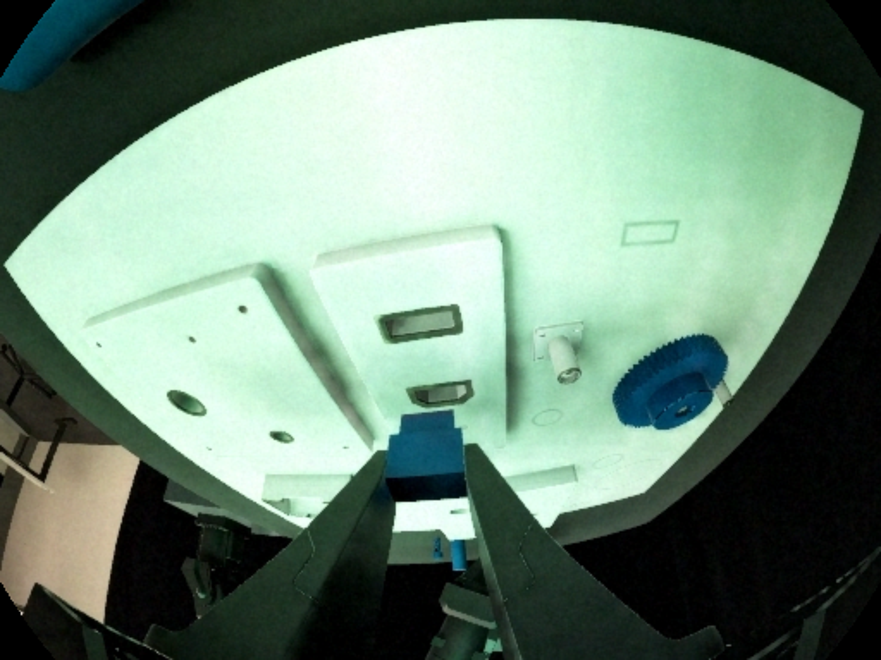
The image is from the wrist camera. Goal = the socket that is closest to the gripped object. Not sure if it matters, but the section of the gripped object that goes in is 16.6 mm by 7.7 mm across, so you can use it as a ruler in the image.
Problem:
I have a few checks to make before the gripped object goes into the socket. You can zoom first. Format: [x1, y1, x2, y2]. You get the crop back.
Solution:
[280, 360, 540, 620]
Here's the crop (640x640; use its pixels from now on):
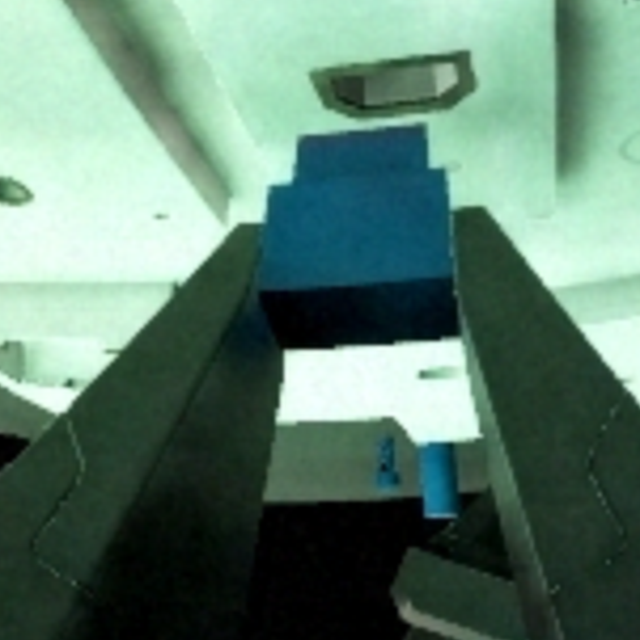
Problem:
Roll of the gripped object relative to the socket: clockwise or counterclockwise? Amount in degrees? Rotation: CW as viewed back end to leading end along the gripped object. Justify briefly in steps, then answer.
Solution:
Across its leading end, its midline runs from (303,157) to (430,144)
Matched to the socket, that would run from (303,156) to (430,145)
So it's rolled about 1° counterclockwise
So: counterclockwise, 1°
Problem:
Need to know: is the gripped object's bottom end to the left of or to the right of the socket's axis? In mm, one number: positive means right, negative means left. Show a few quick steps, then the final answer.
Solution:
Leading end at (366,151), socket at (394,89)
Gap along the axis ≈ 16.1 mm
Pushed straight in, it lands at (363,52)
Its miss has a component of 29.7 px left
Scale that way ≈ 6.91 px/mm
Offset = 29.7 / 6.91 = 4.3 mm
So: -4.3
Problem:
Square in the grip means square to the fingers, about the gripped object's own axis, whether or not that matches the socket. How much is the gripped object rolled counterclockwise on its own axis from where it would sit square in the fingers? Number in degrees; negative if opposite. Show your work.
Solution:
Across its leading end, its midline runs from (303,157) to (430,144)
Square in the fingers, that would run from (303,156) to (430,145)
So it's rolled about 2° counterclockwise
So: 2
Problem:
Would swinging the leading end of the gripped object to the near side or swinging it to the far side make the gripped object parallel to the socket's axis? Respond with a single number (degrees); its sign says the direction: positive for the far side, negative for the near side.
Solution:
-17
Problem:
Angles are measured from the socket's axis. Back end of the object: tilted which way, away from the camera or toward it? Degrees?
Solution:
Toward the camera, 17°
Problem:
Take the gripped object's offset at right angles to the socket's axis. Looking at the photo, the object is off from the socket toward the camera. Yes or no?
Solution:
Yes
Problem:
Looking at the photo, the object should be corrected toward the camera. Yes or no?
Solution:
No
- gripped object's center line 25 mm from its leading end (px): (362,305)
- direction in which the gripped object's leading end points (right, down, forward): [-0.01, -0.47, 0.88]
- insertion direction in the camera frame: [-0.05, -0.71, 0.70]
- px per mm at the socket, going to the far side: 3.7
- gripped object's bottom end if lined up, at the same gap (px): (400,184)
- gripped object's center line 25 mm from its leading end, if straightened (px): (372,333)
